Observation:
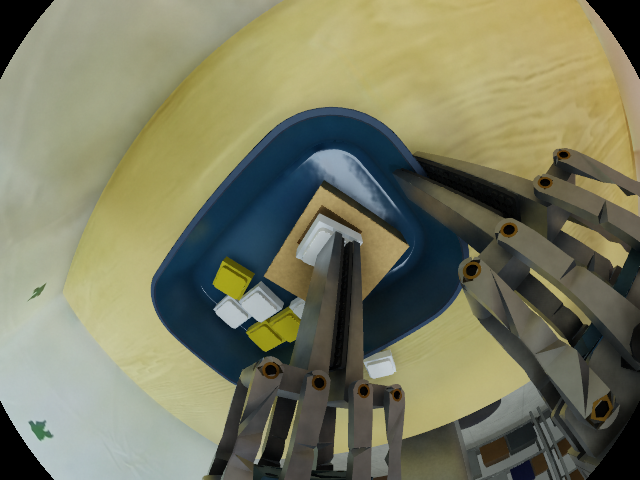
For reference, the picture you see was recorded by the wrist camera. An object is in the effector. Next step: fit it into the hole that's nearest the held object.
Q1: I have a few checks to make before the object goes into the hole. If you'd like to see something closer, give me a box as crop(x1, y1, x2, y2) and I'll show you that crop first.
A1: crop(270, 160, 400, 290)
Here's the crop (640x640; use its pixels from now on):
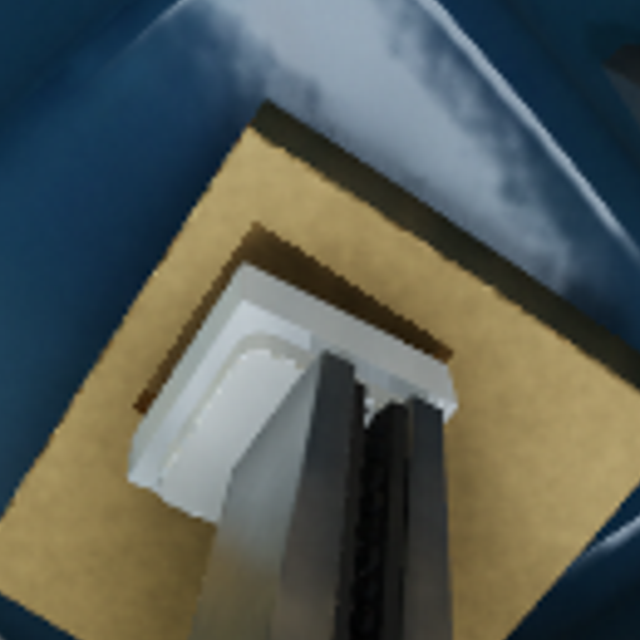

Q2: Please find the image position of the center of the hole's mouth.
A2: (290, 380)

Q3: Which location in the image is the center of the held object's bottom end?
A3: (287, 401)

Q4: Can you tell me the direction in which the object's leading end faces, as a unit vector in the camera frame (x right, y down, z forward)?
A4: [0.01, -0.57, 0.82]

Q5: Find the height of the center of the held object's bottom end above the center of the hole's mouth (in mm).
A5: 7.8

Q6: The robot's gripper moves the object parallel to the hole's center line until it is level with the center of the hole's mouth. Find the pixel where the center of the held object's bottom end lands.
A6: (291, 381)

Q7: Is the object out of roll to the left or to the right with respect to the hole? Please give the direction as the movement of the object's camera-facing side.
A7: left

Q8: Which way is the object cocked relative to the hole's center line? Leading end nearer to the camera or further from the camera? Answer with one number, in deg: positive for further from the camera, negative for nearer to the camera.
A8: -12.2
